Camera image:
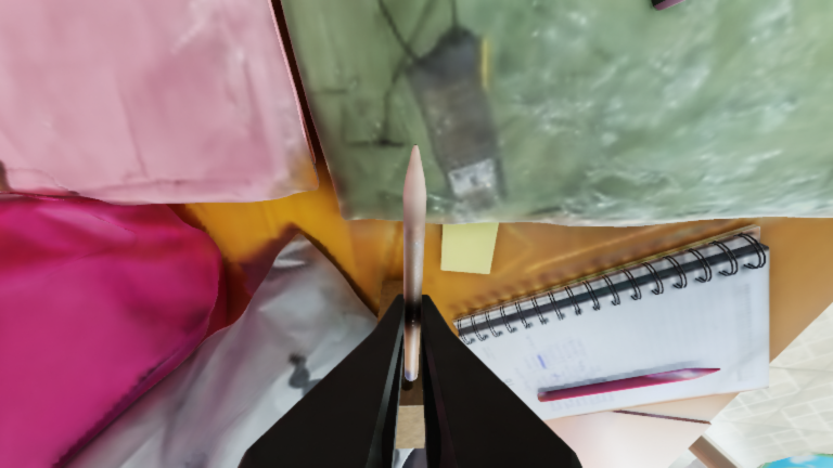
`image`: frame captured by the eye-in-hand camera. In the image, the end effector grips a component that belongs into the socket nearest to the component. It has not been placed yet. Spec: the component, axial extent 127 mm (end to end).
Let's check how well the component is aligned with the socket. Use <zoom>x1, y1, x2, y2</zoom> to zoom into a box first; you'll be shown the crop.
<zoom>360, 310, 470, 420</zoom>
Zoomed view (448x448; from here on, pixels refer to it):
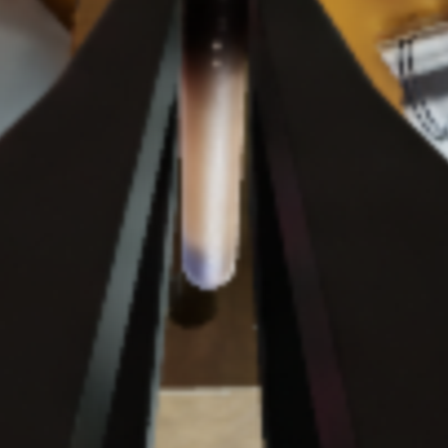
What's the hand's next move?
Swing the component's tail end 6° away from the camera, pivoting on its leading end. Move the component 2.3 mm left and 2.6 mm towards the camera. Then slide it straight in.
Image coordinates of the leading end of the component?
[208, 267]
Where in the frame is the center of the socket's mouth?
[190, 298]
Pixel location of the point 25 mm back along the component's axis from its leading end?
[210, 166]
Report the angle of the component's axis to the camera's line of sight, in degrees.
26
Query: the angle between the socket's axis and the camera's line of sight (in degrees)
31
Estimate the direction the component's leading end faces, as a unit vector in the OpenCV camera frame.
[-0.02, 0.81, 0.58]
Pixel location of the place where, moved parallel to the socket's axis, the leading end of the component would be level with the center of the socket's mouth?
[208, 279]
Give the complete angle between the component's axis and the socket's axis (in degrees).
6
